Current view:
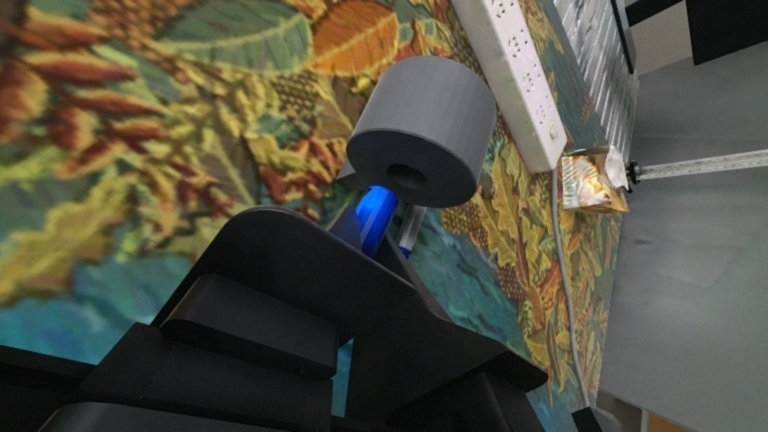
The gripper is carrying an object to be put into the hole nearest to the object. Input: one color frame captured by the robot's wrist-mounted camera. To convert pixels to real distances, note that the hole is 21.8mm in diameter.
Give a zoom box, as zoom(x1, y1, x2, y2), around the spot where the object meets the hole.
zoom(300, 90, 450, 240)
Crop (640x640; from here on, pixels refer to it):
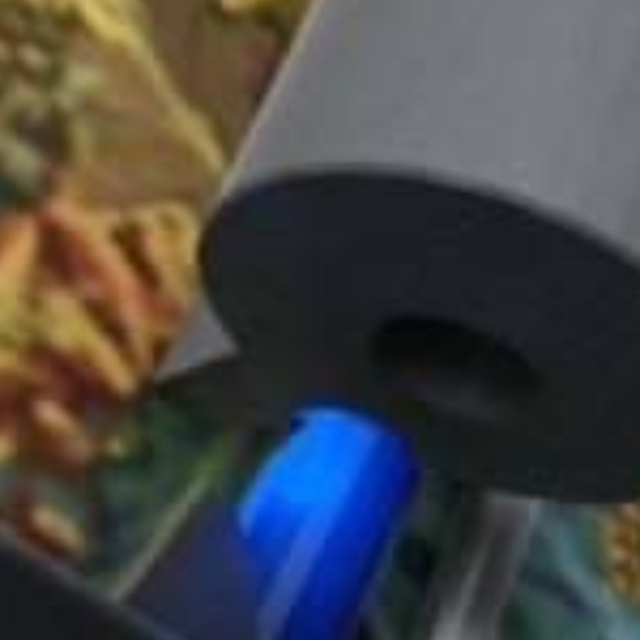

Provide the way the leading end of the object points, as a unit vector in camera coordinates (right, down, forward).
[0.40, -0.82, 0.41]

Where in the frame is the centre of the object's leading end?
[355, 454]

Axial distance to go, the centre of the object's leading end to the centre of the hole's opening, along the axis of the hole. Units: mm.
13 mm

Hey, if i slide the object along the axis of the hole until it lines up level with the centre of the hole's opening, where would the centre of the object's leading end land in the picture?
[394, 361]

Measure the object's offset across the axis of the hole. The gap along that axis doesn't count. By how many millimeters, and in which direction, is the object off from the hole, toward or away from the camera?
3 mm away from the camera

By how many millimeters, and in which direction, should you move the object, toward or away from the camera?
3 mm toward the camera

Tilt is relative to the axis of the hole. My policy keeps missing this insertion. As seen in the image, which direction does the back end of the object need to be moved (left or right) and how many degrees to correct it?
Right, 4 degrees

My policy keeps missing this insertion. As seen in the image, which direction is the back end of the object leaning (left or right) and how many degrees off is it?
Left, 4 degrees

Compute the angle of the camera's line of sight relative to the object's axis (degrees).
62

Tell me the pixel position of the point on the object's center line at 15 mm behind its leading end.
[301, 561]

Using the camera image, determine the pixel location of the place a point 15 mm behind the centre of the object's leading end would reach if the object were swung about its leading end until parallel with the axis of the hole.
[307, 570]

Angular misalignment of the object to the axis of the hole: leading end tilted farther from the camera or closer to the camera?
Farther
